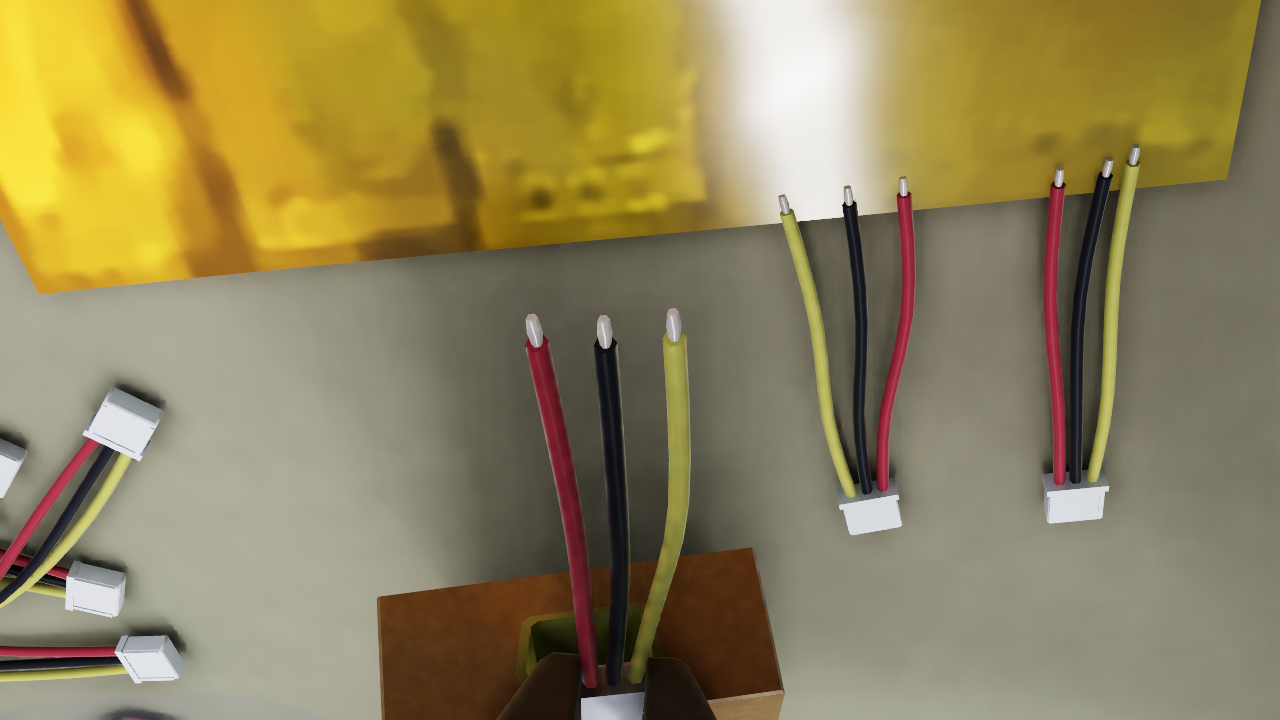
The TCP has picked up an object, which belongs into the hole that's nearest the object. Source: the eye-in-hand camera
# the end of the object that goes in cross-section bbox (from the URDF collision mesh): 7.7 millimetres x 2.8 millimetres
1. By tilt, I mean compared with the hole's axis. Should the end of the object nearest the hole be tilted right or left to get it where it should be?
right
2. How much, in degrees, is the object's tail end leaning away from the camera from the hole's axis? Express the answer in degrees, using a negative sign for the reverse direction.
4
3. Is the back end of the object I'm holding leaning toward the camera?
No.
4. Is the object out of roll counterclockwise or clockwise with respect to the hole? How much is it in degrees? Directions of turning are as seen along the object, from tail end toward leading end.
clockwise, 1 deg
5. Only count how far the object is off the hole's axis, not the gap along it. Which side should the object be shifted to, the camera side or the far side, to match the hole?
The far side, 5.9 mm.
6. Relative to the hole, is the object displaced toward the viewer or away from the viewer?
Toward the viewer
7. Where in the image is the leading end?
(610, 710)
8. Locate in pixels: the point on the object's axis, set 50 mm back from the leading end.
(644, 350)
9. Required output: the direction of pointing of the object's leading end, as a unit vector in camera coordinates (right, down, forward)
[-0.06, 0.61, 0.79]
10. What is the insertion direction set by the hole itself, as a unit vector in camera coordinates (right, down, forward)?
[0.00, 0.55, 0.84]
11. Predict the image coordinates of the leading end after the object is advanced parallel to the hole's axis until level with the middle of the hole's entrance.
(610, 712)
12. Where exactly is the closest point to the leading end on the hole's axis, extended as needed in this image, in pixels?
(587, 646)
